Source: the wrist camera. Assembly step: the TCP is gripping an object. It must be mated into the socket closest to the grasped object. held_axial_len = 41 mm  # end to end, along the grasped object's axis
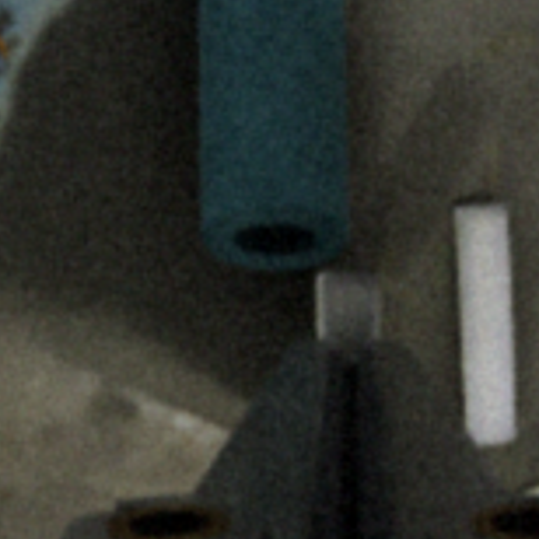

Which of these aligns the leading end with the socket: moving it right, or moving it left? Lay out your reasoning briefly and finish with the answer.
Leading end at [348, 271], socket at [275, 240]
Gap along the axis ≈ 3.5 mm
Pushed straight in, it lands at [347, 244]
Its miss has a component of 71.5 px right
Scale that way ≈ 7.94 px/mm
Offset = 71.5 / 7.94 = 9.0 mm
=> Left
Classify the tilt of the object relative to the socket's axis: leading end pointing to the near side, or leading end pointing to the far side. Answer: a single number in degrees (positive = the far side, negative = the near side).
-20
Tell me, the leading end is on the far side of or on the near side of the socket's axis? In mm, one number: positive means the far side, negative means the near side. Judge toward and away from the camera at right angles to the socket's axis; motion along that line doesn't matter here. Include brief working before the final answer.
Leading end at [348, 271], socket at [275, 240]
Gap along the axis ≈ 3.5 mm
Pushed straight in, it lands at [347, 244]
Its miss has a component of 5.3 px to the far side
Scale that way ≈ 3.5 px/mm
Offset = 5.3 / 3.5 = 1.5 mm
=> 1.5
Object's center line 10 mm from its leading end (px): [348, 353]
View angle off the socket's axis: 66 deg
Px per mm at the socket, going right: 8.0
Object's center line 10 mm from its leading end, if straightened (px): [349, 349]
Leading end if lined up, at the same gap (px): [276, 267]
